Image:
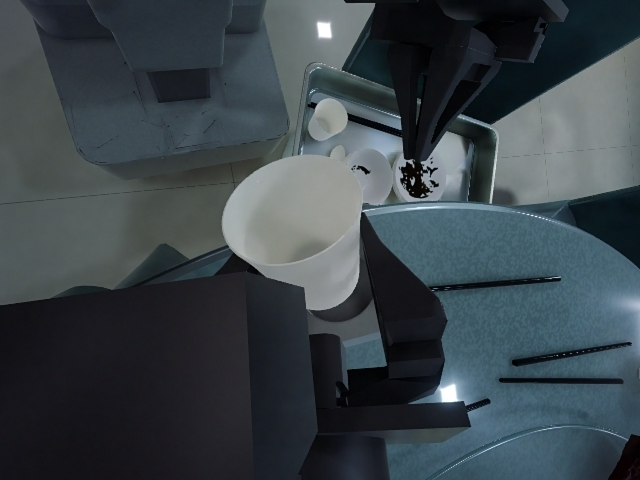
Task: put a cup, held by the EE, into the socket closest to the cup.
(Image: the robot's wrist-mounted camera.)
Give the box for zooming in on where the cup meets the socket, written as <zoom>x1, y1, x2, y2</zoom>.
<zoom>160, 130, 400, 370</zoom>
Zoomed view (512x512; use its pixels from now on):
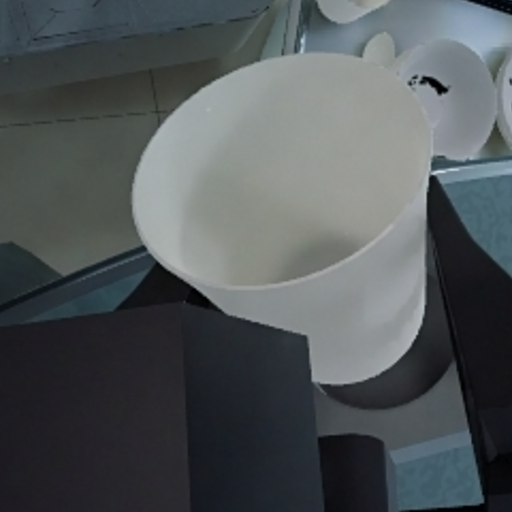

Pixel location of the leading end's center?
(344, 310)

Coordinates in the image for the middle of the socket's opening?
(375, 323)

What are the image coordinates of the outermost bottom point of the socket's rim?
(377, 410)

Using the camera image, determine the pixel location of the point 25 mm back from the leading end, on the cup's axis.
(325, 267)

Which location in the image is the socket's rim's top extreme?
(373, 246)

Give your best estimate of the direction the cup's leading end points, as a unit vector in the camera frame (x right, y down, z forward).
[0.21, 0.57, 0.80]

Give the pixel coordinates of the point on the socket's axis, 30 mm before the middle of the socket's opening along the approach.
(359, 295)

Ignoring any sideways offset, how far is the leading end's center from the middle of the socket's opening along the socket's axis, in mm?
27.9 mm

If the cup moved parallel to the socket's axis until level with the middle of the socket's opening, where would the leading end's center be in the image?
(360, 334)

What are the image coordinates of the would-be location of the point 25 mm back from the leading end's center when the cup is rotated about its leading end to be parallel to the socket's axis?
(325, 282)

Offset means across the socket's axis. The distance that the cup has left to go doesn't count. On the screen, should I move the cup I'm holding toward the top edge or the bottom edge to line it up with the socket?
top

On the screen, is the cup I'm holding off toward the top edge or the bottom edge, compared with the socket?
bottom

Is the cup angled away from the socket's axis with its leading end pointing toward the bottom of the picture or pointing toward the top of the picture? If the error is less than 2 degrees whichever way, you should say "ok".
down

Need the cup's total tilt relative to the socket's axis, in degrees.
10 degrees
